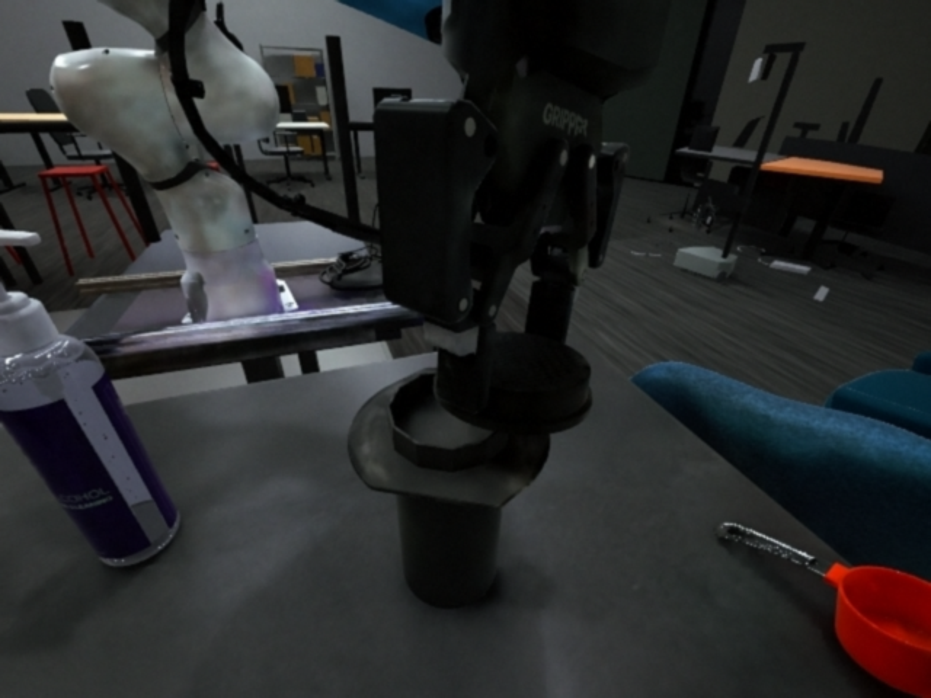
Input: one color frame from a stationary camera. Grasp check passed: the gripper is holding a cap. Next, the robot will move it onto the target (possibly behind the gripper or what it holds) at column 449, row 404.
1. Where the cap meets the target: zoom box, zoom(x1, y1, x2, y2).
zoom(320, 210, 790, 680)
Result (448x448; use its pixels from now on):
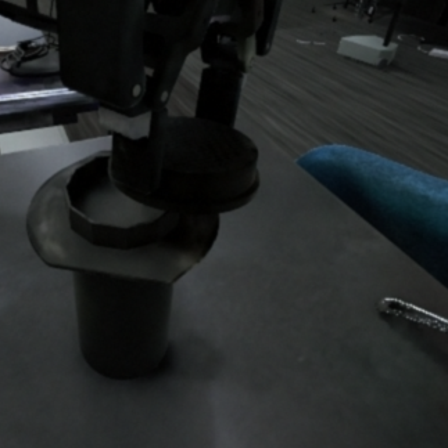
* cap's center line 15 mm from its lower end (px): (185, 145)
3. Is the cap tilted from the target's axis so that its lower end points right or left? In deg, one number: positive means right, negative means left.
-3
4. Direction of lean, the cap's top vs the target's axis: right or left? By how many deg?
right, 3°
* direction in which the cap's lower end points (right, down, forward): [-0.07, 0.92, 0.39]
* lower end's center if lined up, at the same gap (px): (123, 164)
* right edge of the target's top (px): (183, 188)
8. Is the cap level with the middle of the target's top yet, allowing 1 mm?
no
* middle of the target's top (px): (123, 185)
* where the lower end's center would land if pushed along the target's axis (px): (180, 194)
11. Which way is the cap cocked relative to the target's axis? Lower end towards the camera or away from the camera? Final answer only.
towards
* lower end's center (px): (182, 172)
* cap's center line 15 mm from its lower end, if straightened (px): (184, 147)
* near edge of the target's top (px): (117, 228)
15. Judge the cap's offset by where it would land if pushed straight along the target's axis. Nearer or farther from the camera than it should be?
nearer
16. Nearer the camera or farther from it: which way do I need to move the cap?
Farther from it.
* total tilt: 8°
